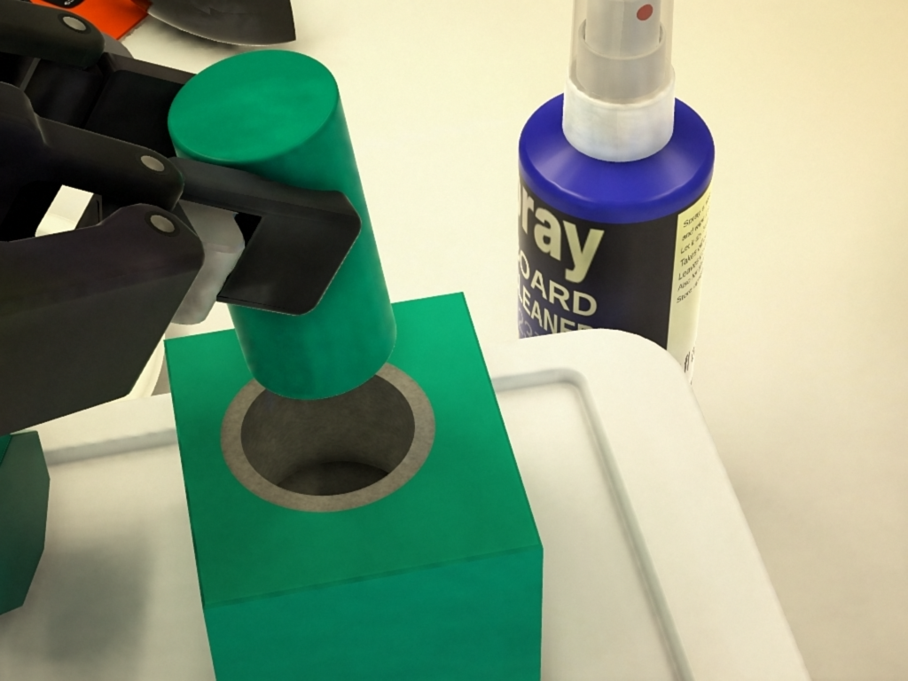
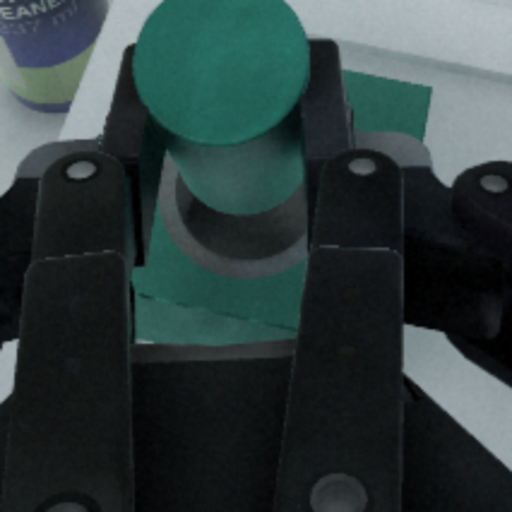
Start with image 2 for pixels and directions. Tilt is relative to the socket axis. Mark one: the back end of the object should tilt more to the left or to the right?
right
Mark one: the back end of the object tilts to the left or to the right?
left
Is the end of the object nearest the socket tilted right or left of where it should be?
right
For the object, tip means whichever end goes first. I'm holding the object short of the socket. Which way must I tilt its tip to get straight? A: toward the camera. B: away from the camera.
A
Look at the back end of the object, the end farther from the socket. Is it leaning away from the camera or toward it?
Toward it
